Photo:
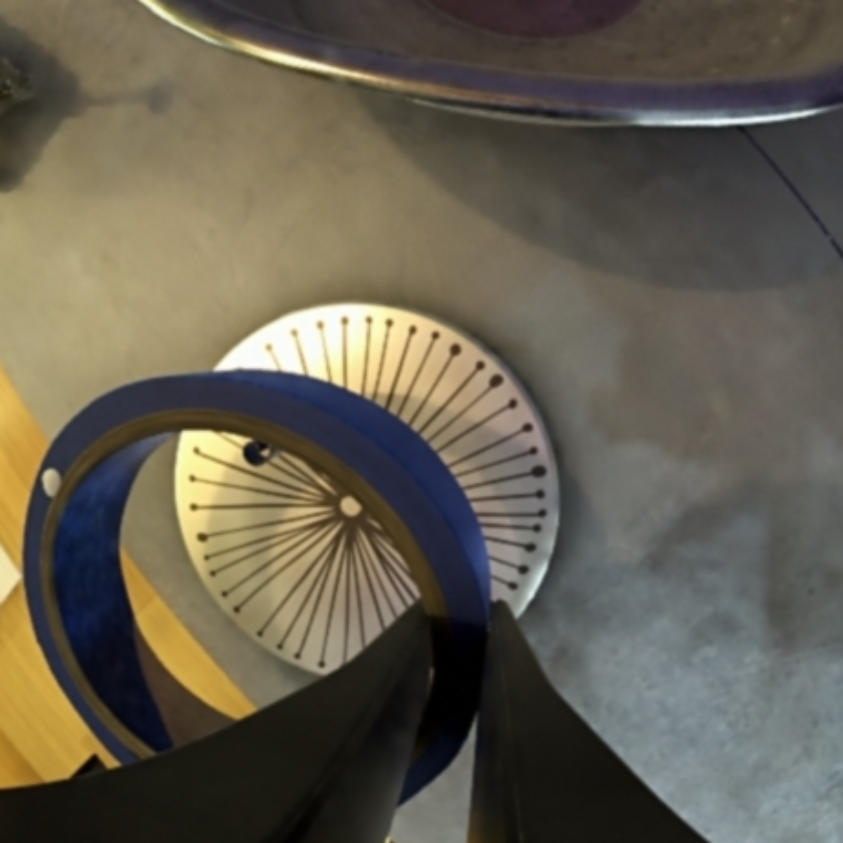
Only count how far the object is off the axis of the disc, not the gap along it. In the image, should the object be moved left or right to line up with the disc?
Right
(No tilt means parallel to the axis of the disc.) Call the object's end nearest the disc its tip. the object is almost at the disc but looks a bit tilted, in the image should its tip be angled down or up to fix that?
its tip should be angled down.
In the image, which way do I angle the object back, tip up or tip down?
Tip down
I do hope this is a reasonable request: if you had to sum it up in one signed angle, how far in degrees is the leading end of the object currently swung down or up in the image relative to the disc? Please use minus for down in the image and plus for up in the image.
+2°
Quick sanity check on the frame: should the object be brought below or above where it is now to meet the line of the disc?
Above
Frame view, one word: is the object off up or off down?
down
